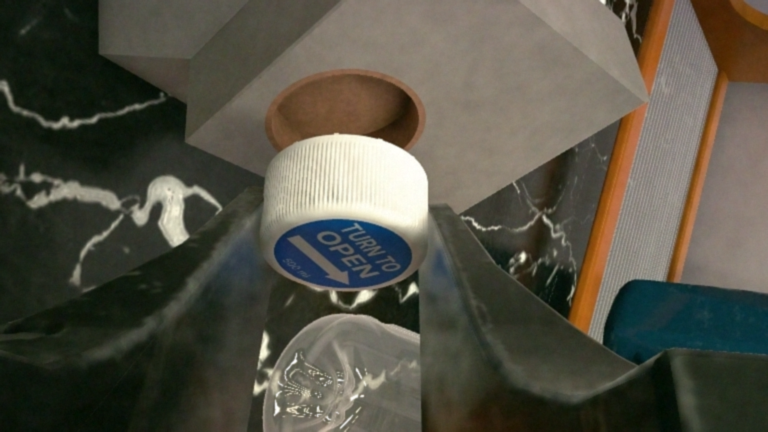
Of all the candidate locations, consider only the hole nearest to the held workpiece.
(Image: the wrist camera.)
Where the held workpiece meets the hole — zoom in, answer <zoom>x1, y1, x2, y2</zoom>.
<zoom>100, 0, 470, 370</zoom>
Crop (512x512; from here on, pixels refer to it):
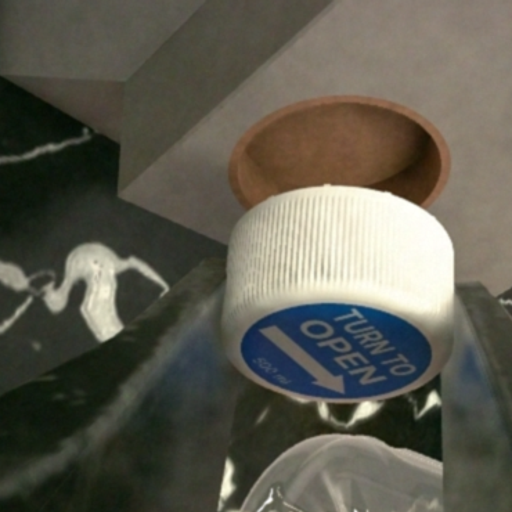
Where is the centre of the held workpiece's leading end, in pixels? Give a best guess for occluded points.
[341, 253]
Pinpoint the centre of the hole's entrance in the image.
[340, 173]
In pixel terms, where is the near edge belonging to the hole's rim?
[335, 102]
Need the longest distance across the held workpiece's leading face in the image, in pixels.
224 px
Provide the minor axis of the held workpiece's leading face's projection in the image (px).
129 px
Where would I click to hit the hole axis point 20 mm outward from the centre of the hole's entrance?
[348, 280]
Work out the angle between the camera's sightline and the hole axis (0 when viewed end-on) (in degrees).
50°
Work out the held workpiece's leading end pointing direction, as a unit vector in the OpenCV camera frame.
[0.02, -0.84, 0.54]
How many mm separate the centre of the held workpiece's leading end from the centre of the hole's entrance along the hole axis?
21.9 mm
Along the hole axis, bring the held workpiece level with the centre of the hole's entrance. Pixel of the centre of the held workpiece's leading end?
[332, 132]
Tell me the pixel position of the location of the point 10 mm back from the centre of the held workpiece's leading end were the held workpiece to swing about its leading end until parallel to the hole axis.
[346, 316]
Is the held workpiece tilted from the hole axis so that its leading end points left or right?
Right
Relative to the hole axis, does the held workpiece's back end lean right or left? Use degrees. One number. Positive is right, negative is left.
-6
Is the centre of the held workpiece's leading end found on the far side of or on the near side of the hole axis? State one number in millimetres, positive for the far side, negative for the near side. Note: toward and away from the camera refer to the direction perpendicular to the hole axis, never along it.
-9.4
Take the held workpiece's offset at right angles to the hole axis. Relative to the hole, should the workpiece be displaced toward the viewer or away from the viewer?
Away from the viewer
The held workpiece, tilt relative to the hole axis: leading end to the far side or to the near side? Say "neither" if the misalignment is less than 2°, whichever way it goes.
neither
